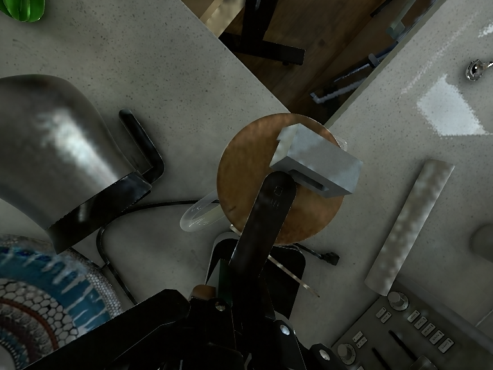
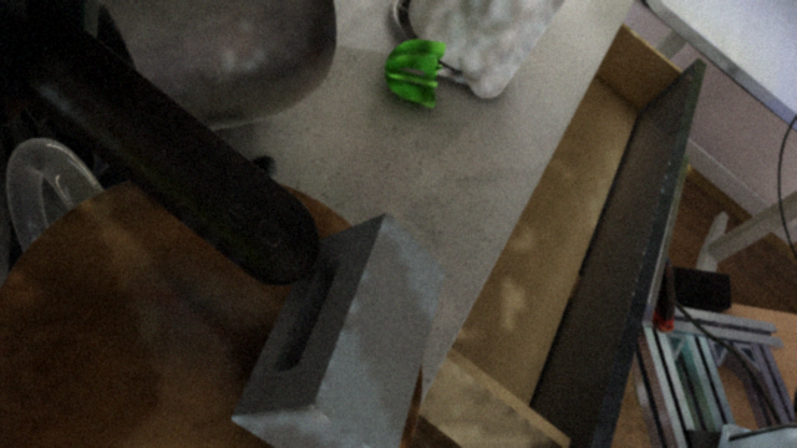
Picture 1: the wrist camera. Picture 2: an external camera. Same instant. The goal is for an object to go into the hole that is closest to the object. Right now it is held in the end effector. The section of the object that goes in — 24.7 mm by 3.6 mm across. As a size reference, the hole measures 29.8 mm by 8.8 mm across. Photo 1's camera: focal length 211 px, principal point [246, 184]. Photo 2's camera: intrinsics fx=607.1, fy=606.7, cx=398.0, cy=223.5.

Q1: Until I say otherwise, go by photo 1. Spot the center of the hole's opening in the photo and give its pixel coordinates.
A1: [308, 180]
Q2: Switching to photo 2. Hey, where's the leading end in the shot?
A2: [312, 265]
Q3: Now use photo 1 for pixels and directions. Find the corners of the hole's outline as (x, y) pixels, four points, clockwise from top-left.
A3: [287, 171], [293, 168], [330, 189], [322, 191]
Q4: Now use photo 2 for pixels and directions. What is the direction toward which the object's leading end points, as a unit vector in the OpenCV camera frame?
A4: [0.67, 0.62, 0.42]
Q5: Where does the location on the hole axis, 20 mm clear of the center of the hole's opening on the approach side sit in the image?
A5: [242, 259]
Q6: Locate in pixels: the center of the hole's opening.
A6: [308, 312]
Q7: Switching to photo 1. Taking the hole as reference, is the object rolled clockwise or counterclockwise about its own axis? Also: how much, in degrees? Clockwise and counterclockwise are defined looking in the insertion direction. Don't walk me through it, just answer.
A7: clockwise, 0.3°
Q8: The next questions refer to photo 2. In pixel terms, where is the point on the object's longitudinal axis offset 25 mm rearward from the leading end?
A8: [232, 201]
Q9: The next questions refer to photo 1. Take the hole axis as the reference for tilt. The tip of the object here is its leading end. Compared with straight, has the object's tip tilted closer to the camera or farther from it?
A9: Closer to the camera.
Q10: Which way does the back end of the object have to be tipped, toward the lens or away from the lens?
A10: Toward the lens
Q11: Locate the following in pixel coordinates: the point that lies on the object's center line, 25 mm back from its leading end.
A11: [271, 206]
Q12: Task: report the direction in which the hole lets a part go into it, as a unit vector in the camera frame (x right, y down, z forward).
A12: [0.40, -0.87, 0.28]
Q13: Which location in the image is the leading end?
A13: [286, 173]
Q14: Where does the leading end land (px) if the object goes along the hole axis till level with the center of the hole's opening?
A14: [286, 172]
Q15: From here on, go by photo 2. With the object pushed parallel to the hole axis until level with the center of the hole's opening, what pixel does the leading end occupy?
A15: [315, 268]
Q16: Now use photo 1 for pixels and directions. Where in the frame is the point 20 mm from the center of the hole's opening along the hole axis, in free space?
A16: [299, 207]
